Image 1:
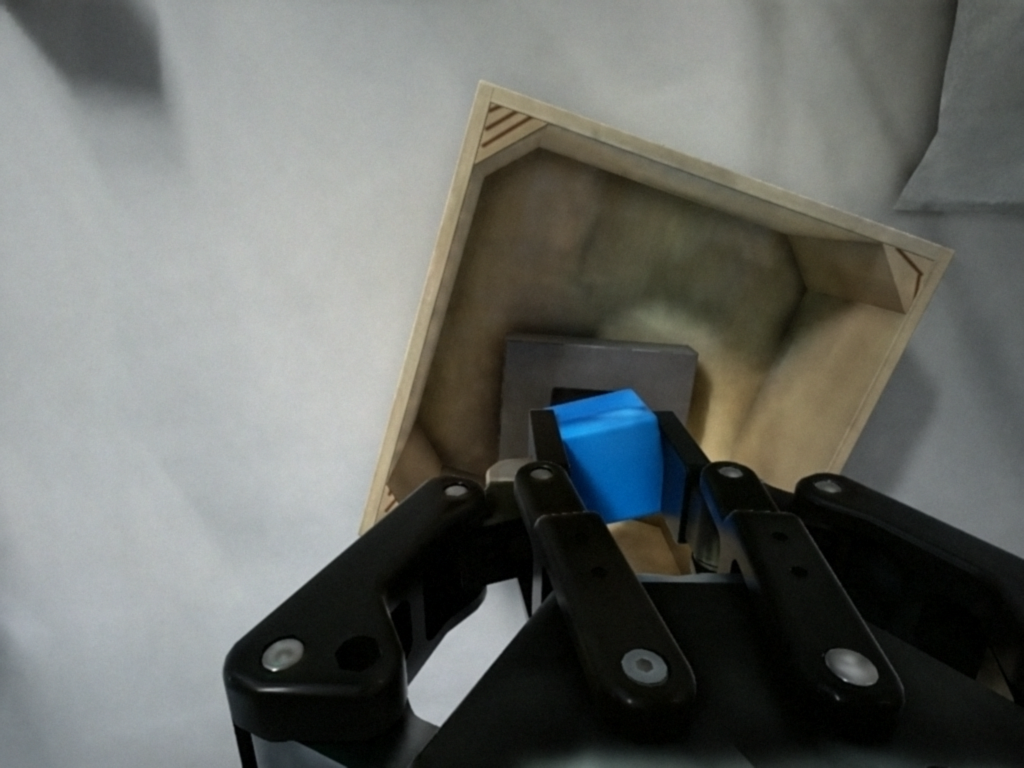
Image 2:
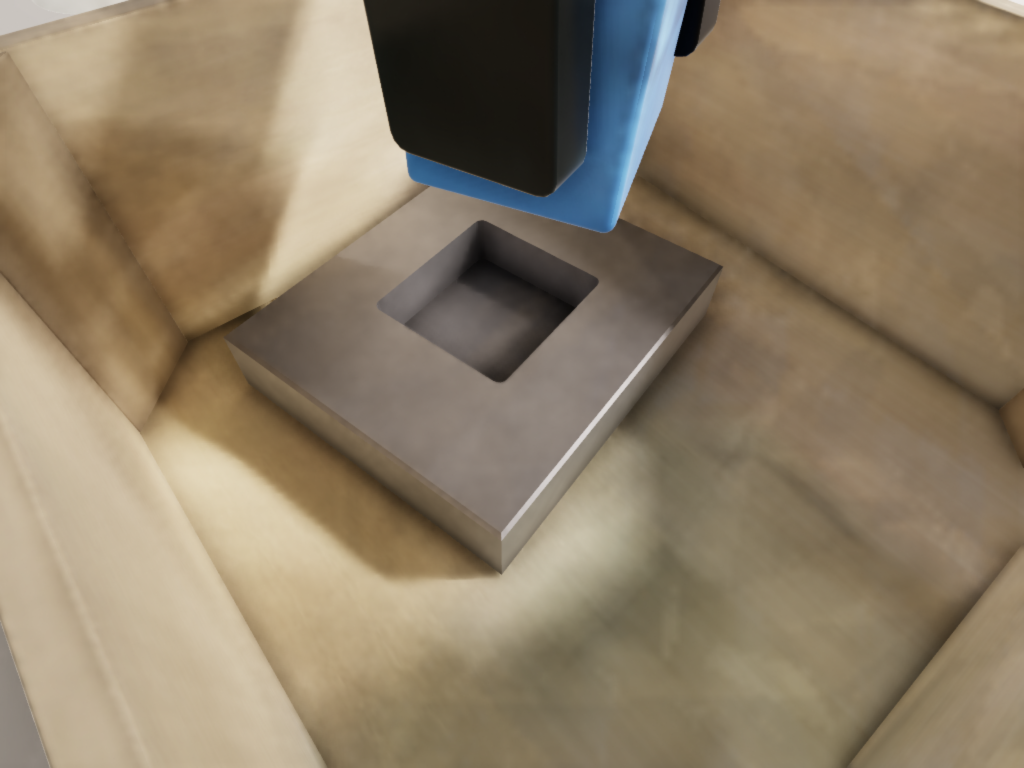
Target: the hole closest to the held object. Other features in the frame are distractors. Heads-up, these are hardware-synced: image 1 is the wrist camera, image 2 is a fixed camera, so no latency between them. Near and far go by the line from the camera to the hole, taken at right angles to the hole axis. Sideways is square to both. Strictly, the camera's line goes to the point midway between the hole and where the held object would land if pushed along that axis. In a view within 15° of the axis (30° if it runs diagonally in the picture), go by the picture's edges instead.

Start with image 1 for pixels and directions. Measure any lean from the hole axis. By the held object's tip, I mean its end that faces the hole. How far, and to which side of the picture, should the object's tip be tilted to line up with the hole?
2° to the right
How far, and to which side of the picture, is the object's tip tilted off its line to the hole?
2° to the left
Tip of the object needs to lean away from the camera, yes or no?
No
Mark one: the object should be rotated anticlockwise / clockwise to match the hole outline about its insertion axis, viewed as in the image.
clockwise
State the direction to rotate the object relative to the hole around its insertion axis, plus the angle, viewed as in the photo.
clockwise, 17°
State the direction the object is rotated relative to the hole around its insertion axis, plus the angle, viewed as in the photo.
counterclockwise, 17°
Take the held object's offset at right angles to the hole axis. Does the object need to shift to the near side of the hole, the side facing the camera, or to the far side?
far
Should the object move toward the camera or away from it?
away
